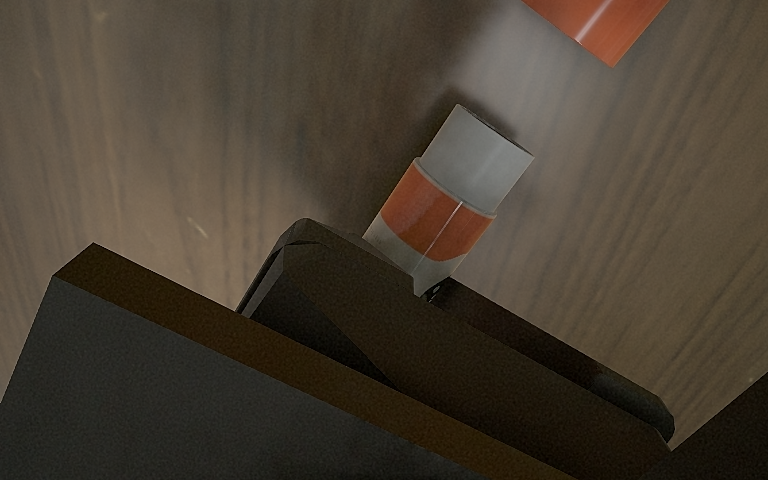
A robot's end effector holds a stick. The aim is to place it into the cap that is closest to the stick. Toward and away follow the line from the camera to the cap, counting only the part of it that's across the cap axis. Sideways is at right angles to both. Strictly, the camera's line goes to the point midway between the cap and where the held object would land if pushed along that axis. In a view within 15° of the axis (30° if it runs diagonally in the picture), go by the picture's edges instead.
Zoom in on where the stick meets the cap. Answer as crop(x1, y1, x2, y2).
crop(300, 0, 720, 420)
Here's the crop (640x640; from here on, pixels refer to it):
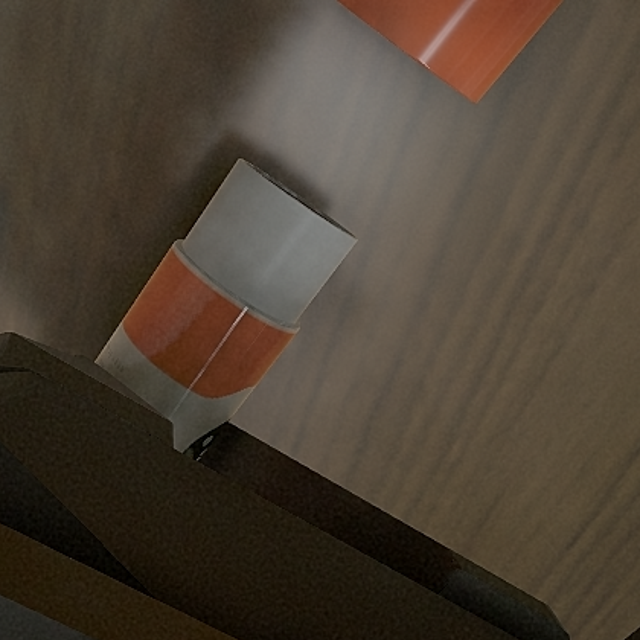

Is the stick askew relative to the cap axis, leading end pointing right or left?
left

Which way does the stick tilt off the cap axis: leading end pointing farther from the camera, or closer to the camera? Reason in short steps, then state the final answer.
Leading end at x=298, y=198
30 mm back along its center line: x=198, y=338
If it were straight, that would be at x=198, y=326
The difference has a component of 11.9 px closer to the camera
At about 2.24 px/mm, that's 11.9 / 2.24 = 5.3 mm
Its rear end leans asin(5.3 / 30) = 10° that way, so its leading end points farther from the camera
=> farther

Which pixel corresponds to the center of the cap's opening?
x=402, y=48

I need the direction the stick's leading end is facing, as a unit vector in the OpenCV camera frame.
[0.53, -0.78, -0.33]

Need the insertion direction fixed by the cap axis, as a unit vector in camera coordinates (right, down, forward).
[0.52, -0.70, -0.50]

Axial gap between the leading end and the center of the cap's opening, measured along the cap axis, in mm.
26.8 mm

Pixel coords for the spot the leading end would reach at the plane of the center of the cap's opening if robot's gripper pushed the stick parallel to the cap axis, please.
x=411, y=55

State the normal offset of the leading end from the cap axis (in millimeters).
2.5
